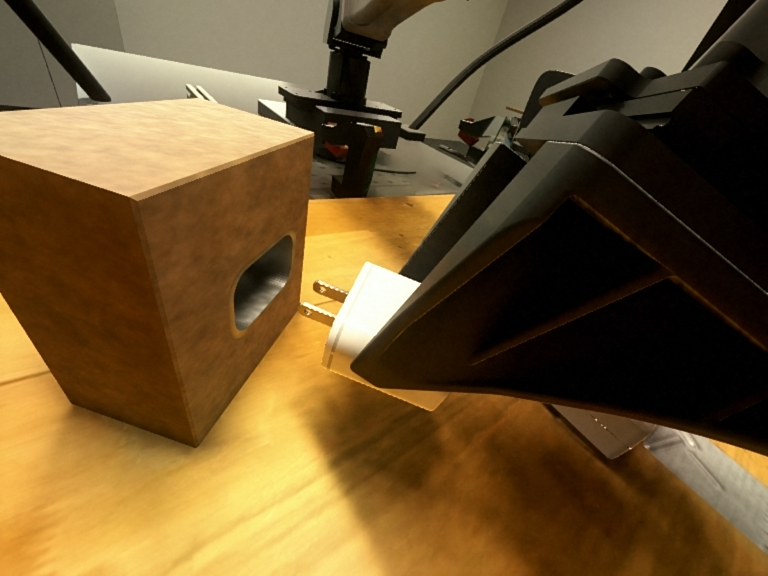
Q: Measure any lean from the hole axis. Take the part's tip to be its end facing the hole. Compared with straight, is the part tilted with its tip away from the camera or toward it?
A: It's tilted with its tip toward the camera.

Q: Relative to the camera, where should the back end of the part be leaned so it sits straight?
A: Toward the camera

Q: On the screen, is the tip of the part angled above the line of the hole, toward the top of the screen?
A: Yes

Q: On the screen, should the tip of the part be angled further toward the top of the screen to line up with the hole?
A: No

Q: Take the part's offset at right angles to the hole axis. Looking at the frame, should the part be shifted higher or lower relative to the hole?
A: Higher

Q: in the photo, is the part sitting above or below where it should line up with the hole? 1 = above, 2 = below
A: 2

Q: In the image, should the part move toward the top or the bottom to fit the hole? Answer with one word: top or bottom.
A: top

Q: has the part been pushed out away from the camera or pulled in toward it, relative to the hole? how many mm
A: pulled in toward the camera, 5.2 mm

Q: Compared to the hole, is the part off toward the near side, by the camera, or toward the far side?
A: Toward the near side, 5.2 mm.
